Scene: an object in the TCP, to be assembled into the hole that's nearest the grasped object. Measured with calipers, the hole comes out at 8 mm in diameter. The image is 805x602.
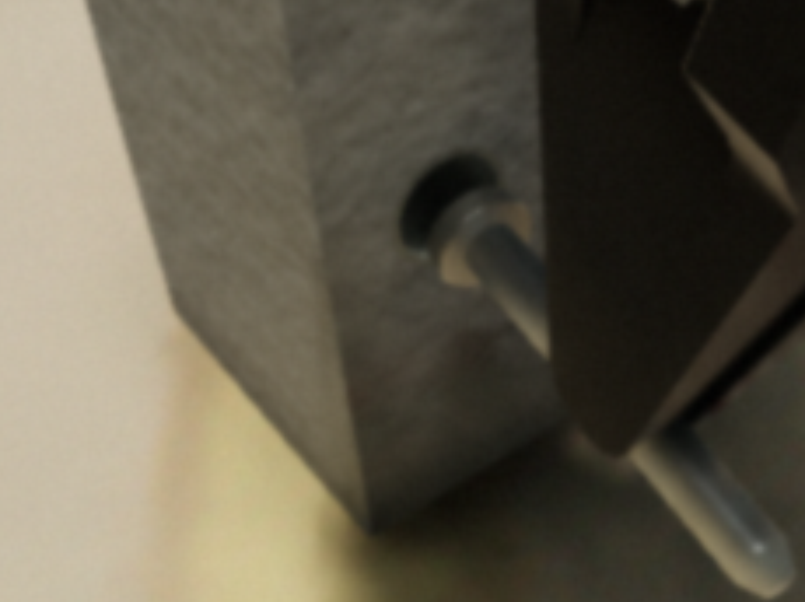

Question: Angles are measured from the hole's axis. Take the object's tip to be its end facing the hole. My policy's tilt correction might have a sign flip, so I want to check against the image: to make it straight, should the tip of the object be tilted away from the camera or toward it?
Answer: The tip should be tilted away from the camera.
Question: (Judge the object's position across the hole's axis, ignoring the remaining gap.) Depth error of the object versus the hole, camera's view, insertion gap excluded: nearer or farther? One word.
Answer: nearer
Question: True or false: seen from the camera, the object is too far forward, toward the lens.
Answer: True
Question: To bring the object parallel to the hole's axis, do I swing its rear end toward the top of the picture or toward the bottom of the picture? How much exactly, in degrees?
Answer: Up, 7°
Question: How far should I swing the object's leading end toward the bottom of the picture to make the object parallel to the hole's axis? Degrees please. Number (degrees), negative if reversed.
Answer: +7
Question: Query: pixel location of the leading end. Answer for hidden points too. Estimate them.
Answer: (463,219)
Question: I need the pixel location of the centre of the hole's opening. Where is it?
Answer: (449,207)
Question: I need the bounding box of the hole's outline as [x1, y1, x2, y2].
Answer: [399, 154, 498, 257]
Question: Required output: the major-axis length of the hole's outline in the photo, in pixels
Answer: 122 px
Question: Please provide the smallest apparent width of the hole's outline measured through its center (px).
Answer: 77 px
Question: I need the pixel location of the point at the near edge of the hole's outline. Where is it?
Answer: (418,181)
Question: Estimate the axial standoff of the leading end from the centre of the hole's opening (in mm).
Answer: 2.2 mm
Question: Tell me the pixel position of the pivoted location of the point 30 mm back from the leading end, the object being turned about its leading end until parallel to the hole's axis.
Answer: (797,510)
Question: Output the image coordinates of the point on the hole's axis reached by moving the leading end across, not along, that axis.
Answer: (469,223)
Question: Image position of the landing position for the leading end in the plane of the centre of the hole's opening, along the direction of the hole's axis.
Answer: (444,202)
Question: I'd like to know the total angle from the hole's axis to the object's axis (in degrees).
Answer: 7°
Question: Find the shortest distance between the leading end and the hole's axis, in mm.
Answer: 0.7 mm
